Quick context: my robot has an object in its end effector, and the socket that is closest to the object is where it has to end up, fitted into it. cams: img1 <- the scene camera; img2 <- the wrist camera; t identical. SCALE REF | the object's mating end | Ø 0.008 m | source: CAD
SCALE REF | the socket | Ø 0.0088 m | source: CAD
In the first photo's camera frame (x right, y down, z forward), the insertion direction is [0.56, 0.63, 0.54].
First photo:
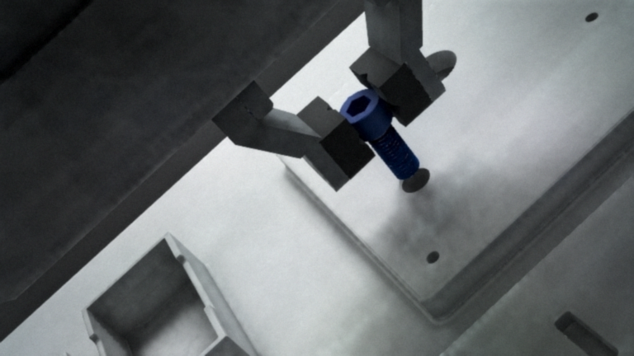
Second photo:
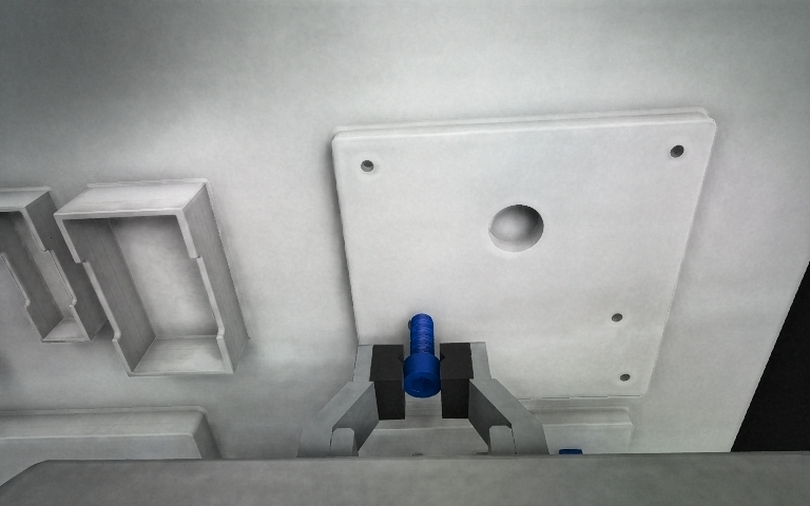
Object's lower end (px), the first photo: (408, 169)
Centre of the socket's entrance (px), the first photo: (415, 180)
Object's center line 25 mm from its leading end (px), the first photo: (364, 113)
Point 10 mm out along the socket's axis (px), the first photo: (398, 157)
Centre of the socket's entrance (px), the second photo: (420, 325)
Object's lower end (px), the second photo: (422, 322)
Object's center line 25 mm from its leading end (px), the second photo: (422, 377)
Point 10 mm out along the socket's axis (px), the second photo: (420, 344)
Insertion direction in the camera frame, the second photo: [0.02, -0.52, 0.86]
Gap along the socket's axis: 2 mm
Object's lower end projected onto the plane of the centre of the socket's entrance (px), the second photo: (421, 318)
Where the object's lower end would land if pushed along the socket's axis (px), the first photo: (411, 174)
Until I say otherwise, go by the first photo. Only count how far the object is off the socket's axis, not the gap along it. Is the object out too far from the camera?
Yes
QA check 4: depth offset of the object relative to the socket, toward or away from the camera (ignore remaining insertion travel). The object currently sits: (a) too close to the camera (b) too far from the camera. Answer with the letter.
b
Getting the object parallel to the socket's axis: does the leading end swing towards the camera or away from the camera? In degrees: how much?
Towards, 4.3°
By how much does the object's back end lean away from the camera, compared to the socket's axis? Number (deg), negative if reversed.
-4.3
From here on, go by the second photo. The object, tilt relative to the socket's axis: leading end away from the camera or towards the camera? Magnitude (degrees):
Towards, 4.3°
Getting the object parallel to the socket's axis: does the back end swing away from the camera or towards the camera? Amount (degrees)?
Towards, 4.3°
